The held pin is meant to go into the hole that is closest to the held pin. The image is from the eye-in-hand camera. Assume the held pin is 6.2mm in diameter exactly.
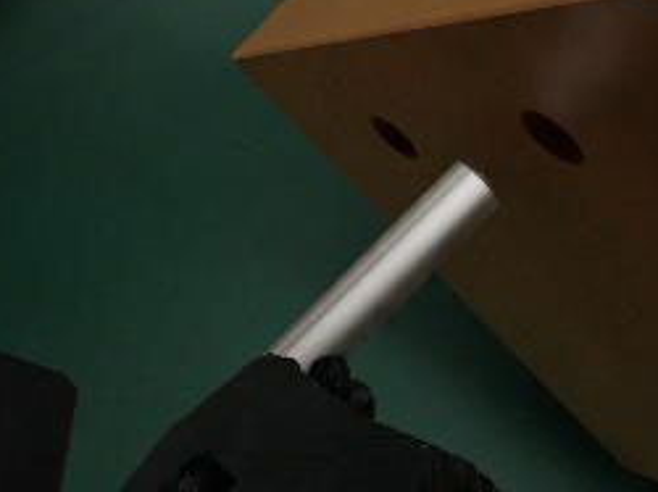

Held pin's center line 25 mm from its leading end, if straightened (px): [320, 370]
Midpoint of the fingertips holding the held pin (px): [249, 423]

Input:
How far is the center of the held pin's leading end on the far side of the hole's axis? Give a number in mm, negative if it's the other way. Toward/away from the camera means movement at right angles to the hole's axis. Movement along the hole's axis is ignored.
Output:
4.0
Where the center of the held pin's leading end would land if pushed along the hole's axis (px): [523, 130]
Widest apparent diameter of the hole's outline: 79 px
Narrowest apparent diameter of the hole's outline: 27 px

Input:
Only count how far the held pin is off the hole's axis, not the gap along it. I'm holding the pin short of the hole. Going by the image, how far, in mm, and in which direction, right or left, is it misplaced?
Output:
2.7 mm, left

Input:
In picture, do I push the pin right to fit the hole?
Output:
Yes
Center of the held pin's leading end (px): [482, 178]
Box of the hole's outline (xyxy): [520, 109, 583, 165]

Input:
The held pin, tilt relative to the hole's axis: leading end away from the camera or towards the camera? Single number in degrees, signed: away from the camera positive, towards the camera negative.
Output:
-9.8

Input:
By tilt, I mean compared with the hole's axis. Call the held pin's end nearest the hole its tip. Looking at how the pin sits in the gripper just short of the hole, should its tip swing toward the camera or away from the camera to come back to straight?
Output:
Its tip should swing 9.8° away from the camera.
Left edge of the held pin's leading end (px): [461, 157]
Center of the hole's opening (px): [551, 137]
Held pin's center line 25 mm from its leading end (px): [304, 357]

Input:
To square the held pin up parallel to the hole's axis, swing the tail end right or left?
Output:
Right

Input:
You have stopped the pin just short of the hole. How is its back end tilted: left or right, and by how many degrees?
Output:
Left, 4.6°
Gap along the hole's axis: 6.8 mm
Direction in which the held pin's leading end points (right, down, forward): [0.71, -0.68, 0.19]
